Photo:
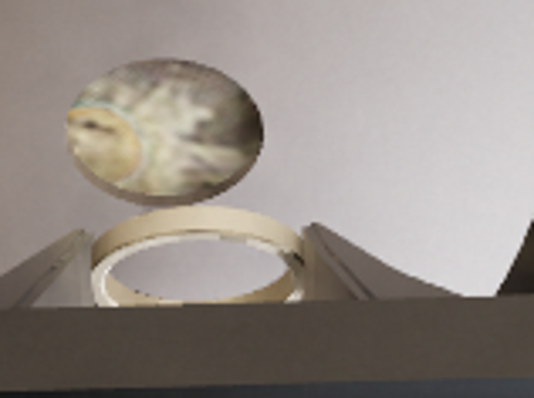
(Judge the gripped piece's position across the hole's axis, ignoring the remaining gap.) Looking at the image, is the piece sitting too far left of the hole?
No
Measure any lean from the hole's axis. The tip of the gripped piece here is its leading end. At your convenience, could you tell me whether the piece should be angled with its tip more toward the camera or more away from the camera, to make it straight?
Away
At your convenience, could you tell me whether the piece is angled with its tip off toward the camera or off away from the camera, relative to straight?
Toward
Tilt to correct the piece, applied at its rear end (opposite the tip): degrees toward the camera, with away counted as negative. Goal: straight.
14°
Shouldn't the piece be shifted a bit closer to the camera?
Yes
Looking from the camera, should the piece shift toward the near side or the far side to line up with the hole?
Near side
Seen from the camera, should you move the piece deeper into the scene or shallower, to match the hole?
Shallower
